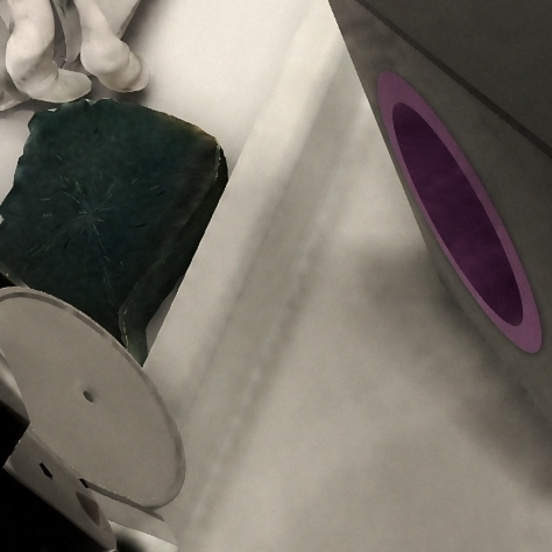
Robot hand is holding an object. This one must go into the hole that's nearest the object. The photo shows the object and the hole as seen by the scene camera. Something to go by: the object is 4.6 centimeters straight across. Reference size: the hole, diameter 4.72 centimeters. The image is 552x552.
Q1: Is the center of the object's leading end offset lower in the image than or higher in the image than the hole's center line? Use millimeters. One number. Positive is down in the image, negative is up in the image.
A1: -4.1

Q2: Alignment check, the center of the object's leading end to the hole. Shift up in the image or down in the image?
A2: down

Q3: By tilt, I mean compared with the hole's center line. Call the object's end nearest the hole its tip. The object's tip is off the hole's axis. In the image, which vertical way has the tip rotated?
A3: Up

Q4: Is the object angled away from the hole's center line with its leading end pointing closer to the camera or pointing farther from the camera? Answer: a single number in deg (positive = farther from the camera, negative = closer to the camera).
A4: -9

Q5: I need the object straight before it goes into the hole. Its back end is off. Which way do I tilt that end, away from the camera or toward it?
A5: Toward the camera.

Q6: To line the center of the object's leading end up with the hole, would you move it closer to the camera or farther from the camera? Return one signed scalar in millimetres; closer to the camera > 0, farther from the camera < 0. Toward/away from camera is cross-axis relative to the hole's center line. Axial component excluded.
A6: -2.7

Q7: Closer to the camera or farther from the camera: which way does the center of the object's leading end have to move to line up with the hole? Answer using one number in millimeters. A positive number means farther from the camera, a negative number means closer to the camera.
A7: 2.7
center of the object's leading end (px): (94, 392)
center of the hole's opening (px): (455, 218)
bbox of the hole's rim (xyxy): [392, 103, 522, 325]
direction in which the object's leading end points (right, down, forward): [0.80, -0.59, -0.03]
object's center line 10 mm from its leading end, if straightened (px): (40, 422)
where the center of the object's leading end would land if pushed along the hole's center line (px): (446, 197)
